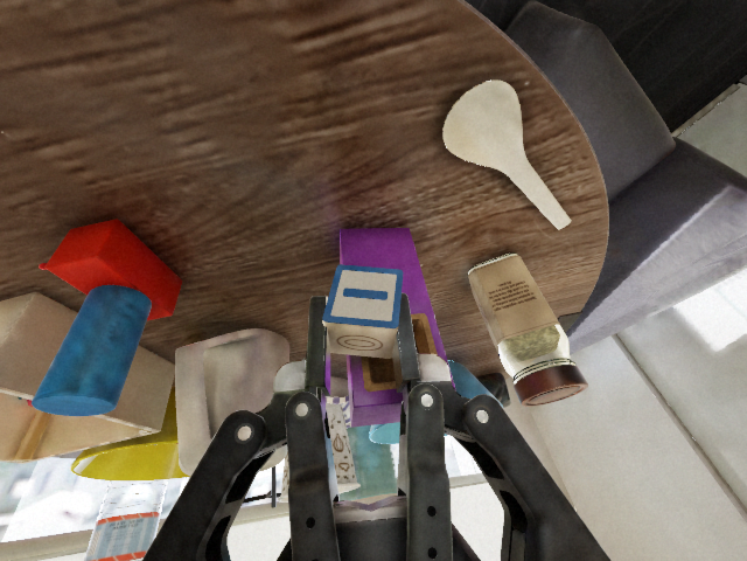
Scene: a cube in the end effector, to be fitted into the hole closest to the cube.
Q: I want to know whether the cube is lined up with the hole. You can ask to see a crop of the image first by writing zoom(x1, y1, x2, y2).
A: zoom(230, 200, 470, 440)
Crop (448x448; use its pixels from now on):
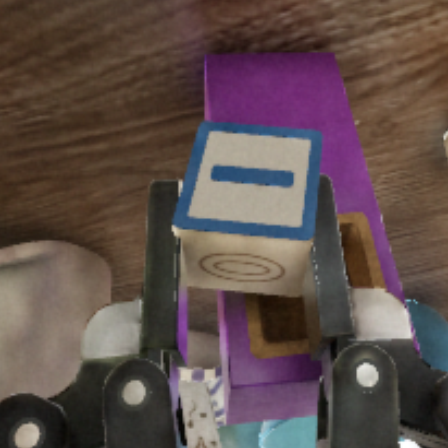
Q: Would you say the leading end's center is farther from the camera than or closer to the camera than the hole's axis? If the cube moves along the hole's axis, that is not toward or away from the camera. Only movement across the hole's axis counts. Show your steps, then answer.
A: Leading end at [251, 241], hole at [314, 278]
Gap along the axis ≈ 3.5 mm
Pushed straight in, it lands at [250, 248]
Its miss has a component of 14.4 px farther from the camera
Scale that way ≈ 3.39 px/mm
Offset = 14.4 / 3.39 = 4.2 mm
Answer: farther
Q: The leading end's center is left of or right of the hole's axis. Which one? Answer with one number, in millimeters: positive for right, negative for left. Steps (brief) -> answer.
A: Leading end at [251, 241], hole at [314, 278]
Gap along the axis ≈ 3.5 mm
Pushed straight in, it lands at [250, 248]
Its miss has a component of 69.0 px left
Scale that way ≈ 3.8 px/mm
Offset = 69.0 / 3.8 = 18.2 mm
Answer: -18.2
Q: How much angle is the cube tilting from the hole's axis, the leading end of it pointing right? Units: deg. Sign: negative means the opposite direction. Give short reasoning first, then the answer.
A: Leading end at [251, 241]
30 mm back along its center line: [250, 172]
If it were straight, that would be at [259, 172]
The difference has a component of 9.2 px left
At about 4.49 px/mm, that's 9.2 / 4.49 = 2.0 mm
Its back end leans asin(2.0 / 30) = 4° that way, so its leading end points right
Answer: 4
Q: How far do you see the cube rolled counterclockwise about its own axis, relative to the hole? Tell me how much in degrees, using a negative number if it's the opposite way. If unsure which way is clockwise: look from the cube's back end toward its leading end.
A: -14
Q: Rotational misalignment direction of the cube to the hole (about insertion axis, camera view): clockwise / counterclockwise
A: clockwise
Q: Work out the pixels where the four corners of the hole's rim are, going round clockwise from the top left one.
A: [249, 229], [357, 222], [385, 333], [263, 343]
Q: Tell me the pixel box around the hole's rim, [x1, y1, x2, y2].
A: [249, 222, 385, 343]
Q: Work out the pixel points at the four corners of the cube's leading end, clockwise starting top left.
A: [207, 188], [311, 200], [300, 303], [183, 288]
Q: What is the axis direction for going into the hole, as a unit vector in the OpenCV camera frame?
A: [-0.09, 0.63, 0.77]
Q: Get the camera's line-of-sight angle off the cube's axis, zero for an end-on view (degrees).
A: 30
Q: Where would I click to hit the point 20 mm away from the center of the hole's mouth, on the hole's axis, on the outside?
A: [327, 238]
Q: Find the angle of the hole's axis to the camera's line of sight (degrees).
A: 28
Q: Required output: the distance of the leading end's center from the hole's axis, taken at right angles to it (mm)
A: 18.7
